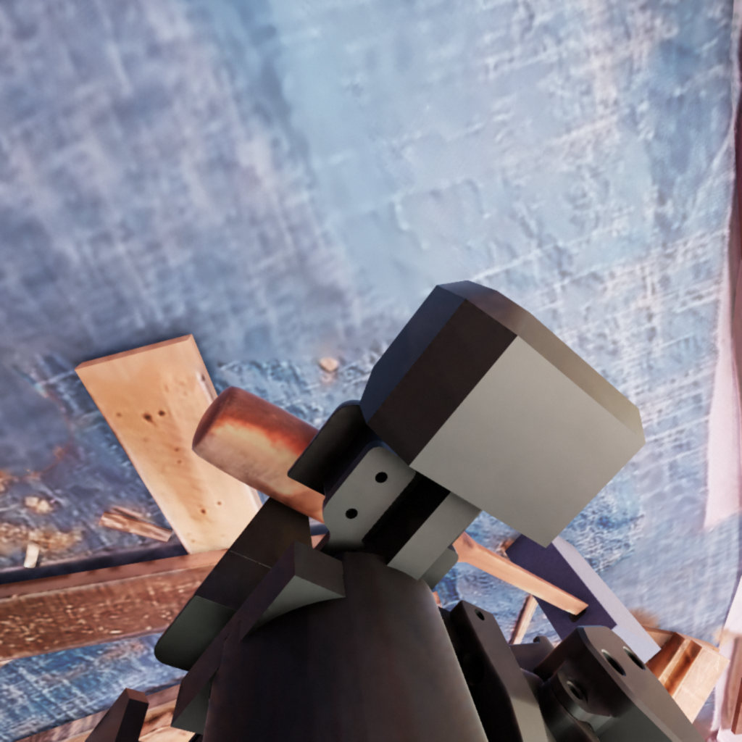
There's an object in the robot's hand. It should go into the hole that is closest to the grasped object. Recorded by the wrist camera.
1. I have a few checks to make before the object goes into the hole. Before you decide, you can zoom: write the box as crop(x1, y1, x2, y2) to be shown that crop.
crop(530, 560, 630, 660)
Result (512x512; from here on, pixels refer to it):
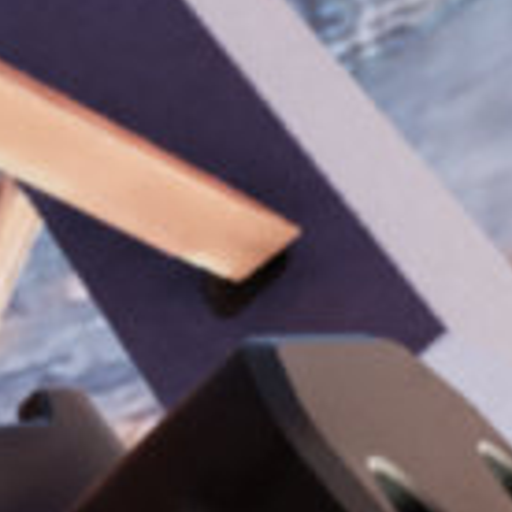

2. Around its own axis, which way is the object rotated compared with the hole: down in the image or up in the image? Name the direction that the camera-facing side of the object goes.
down

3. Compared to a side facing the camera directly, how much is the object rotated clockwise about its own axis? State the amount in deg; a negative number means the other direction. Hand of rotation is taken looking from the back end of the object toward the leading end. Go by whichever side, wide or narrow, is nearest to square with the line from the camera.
32

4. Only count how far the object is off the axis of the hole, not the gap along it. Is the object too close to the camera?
Yes.
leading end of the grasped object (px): (267, 255)
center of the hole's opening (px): (246, 271)
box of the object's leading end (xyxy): [235, 227, 300, 282]
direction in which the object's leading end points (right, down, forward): [0.77, 0.53, 0.37]
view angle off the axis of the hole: 33°
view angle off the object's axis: 33°
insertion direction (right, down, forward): [0.76, 0.53, 0.38]
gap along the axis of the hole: 6.9 mm
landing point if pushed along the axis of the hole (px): (299, 272)
